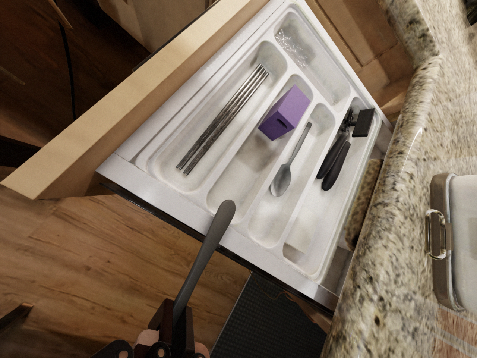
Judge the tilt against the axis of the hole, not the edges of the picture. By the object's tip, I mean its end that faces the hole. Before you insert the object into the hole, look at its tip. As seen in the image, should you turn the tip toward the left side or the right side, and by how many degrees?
The right side, 5 degrees
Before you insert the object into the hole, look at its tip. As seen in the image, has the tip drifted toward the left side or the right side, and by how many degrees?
The left side, 5 degrees
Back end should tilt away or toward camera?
away
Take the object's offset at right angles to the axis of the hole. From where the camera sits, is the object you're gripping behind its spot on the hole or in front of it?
In front
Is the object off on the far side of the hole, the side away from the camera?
No
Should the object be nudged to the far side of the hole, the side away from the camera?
Yes
